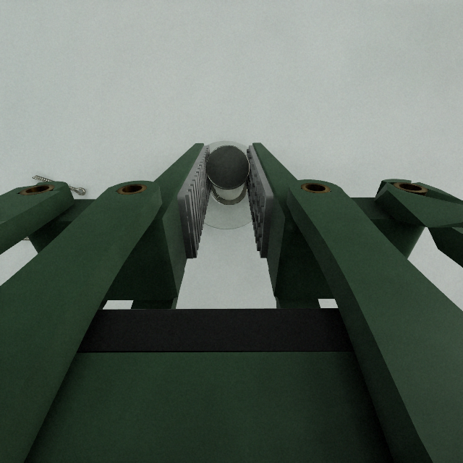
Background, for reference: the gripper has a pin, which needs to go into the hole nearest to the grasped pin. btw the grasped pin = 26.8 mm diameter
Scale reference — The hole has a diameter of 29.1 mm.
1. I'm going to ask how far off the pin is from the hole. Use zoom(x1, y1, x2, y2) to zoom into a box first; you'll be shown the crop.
zoom(180, 130, 280, 230)
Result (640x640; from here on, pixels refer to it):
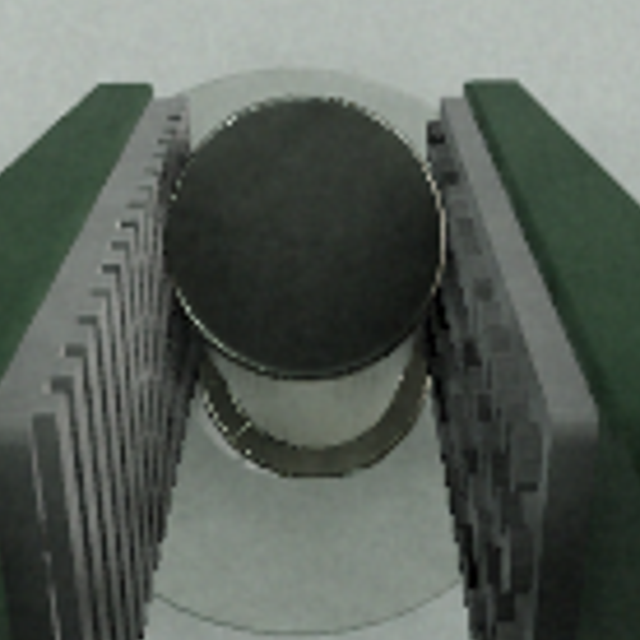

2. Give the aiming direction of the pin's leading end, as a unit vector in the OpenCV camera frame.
[0.00, -0.07, 1.00]

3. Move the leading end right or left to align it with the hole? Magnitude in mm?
left, 2 mm

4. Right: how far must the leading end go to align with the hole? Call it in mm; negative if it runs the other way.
-2

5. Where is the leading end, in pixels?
(314, 364)

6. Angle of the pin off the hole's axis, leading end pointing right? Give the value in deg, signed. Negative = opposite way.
+1

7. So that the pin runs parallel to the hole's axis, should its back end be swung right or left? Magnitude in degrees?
right, 1°

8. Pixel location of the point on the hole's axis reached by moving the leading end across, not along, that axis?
(295, 364)

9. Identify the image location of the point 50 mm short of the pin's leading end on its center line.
(308, 281)

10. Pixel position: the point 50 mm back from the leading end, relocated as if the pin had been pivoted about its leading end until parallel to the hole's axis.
(318, 368)

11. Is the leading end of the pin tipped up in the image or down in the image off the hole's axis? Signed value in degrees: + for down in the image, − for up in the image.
+8

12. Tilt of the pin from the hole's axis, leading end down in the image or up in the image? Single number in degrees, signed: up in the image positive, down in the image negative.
-8

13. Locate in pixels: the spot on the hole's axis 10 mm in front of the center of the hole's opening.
(296, 364)

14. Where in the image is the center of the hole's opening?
(296, 363)

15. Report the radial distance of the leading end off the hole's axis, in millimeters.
2 mm
